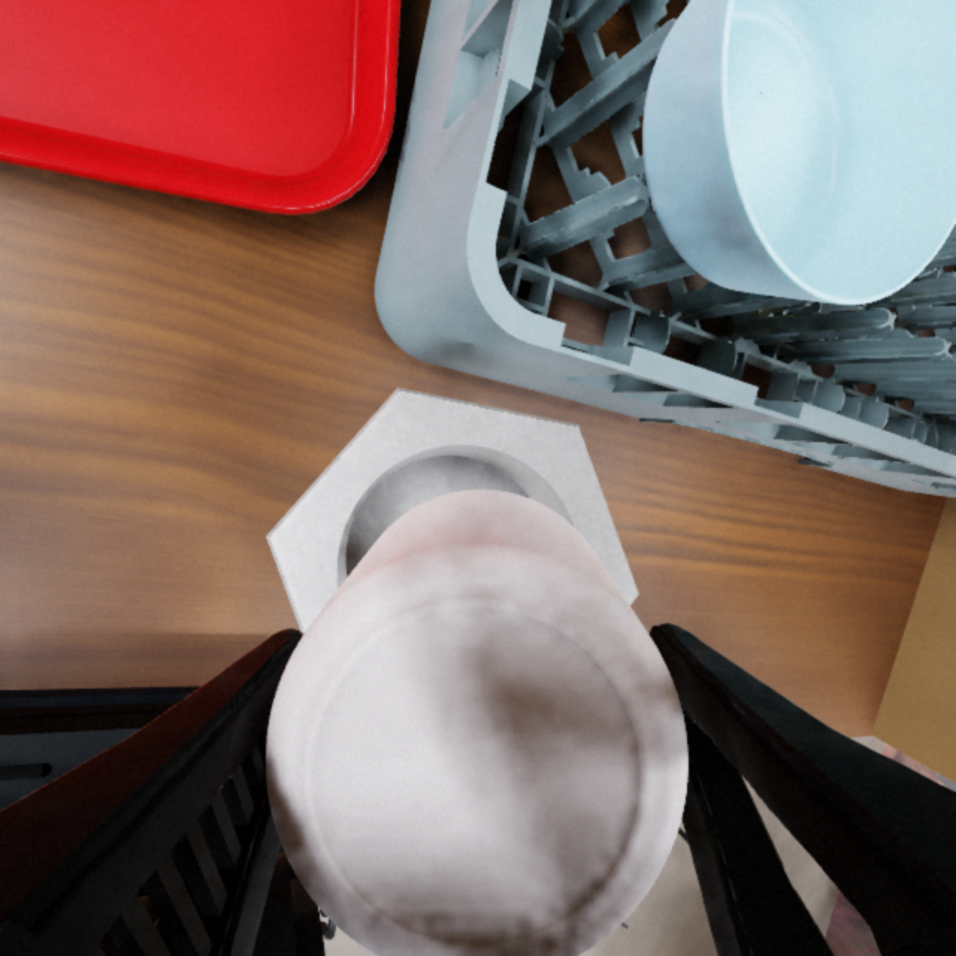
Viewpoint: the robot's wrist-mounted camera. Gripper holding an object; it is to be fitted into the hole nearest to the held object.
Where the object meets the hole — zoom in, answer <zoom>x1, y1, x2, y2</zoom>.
<zoom>280, 370, 810, 900</zoom>
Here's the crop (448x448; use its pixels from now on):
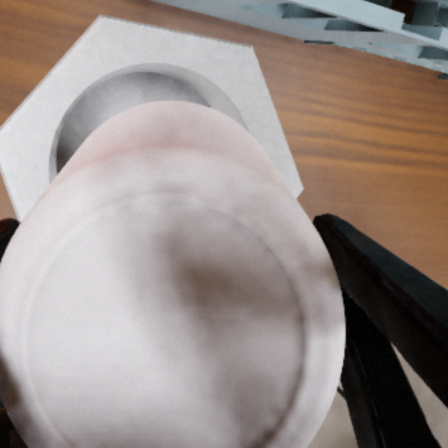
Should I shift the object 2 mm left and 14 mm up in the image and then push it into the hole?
Not yet. Tilt the object's tail end 11 degrees right, pivoting on its leading end. Then make that move, and push it straight in.
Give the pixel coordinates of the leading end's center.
(170, 212)
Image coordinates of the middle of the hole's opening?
(155, 166)
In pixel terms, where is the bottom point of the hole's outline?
(155, 271)
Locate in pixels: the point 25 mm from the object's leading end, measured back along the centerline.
(169, 232)
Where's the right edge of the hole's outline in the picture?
(254, 164)
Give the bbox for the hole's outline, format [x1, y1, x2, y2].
[48, 62, 254, 271]
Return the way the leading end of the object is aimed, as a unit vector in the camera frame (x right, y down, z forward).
[0.01, 0.05, 1.00]
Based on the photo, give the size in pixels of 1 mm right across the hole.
2.6
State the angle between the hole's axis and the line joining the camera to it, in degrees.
11
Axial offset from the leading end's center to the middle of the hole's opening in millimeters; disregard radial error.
Can't tell exactly from nearly end-on: about 13 to 31 mm. A look from the side would settle it.
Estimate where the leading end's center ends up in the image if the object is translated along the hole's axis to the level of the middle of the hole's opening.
(161, 201)
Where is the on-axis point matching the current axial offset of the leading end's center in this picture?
(164, 172)
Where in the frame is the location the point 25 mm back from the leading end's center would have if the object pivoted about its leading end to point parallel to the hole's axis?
(186, 231)
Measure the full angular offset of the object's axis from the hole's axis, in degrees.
11
